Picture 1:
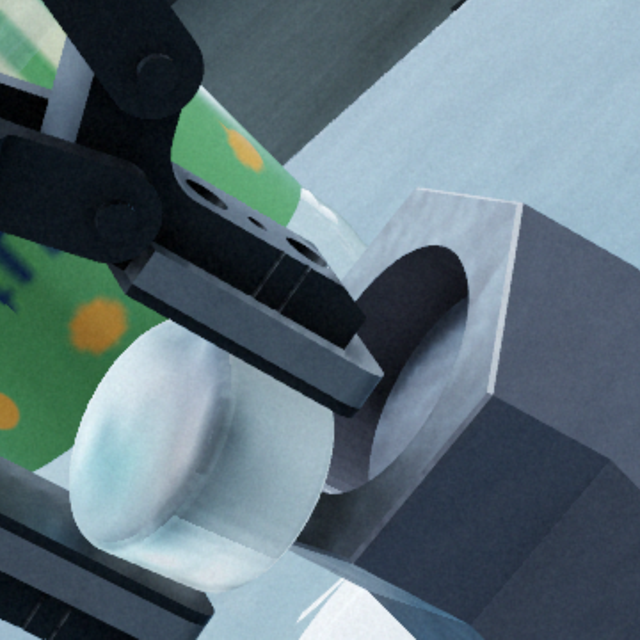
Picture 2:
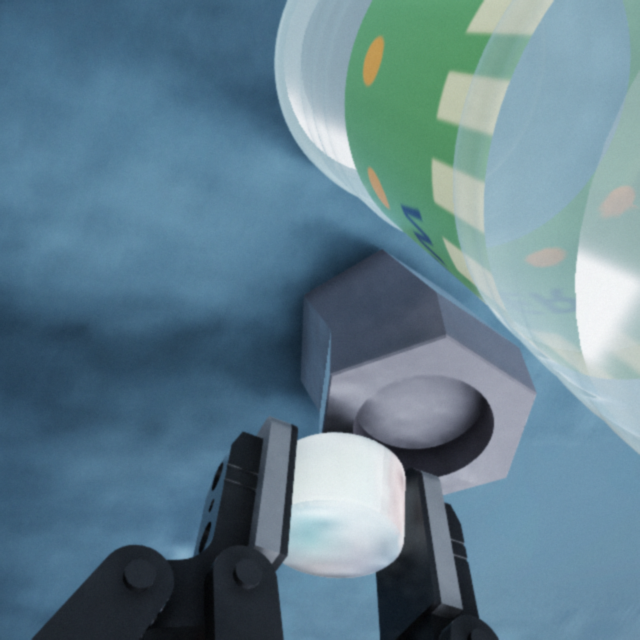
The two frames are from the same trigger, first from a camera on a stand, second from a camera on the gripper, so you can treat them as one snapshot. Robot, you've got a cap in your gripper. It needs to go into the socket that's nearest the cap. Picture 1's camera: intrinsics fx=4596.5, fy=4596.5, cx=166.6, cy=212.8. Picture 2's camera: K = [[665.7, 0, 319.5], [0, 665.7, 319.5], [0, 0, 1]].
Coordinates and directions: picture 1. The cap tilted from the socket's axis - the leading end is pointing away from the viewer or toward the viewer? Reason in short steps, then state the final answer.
Leading end at [256, 479]
10 mm back along its center line: [197, 450]
If it were straight, that would be at [193, 446]
The difference has a component of 4.4 px toward the viewer
At about 3.32 px/mm, that's 4.4 / 3.32 = 1.3 mm
Its rear end leans asin(1.3 / 10) = 7° that way, so its leading end points away from the viewer
Answer: Away
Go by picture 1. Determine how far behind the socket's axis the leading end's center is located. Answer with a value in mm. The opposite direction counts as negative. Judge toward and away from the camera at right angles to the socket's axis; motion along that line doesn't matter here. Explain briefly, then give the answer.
Picture 1: leading end at [256, 479], socket at [383, 368]
Picture 2: leading end at [339, 472], socket at [423, 429]
Let g be the gap along the axis, d the offset away from picture 1's camera, and s the offset downward in picture 1
s ≈ 20.3 mm
In picture 1 it looks 7.4 mm out along the axis: 0.9 g + 0.44 d - 0.01 s = 7.4
In picture 2 it looks 7.5 mm out along the axis: 0.69 g - 0.67 d - 0.28 s = 7.5
Solving: g = 12.0 mm, d = -7.3 mm
Answer: -7.3
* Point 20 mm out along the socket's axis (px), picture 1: [260, 301]
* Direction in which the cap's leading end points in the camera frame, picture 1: [0.76, 0.39, 0.51]
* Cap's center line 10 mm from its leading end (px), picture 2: [337, 507]
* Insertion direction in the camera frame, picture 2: [0.03, -0.55, 0.83]
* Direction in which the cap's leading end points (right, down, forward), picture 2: [0.08, -0.65, 0.76]
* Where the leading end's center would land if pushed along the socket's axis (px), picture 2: [339, 437]
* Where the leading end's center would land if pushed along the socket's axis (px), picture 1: [332, 519]
